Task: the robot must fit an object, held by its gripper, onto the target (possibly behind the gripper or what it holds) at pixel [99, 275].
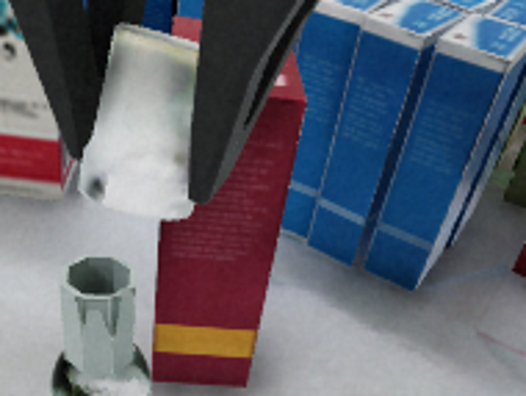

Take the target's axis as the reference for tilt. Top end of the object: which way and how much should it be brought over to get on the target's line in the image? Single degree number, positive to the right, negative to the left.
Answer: -10°
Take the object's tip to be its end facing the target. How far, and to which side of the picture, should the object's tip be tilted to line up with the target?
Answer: 10° to the right
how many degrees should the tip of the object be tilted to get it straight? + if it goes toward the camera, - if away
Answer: -14°
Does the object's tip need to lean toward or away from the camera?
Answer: It needs to lean away from the camera.
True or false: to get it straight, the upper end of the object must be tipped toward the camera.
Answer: True
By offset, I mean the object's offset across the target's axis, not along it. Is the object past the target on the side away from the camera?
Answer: No
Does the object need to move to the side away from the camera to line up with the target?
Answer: Yes
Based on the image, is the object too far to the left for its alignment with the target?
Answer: No
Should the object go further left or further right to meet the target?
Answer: left
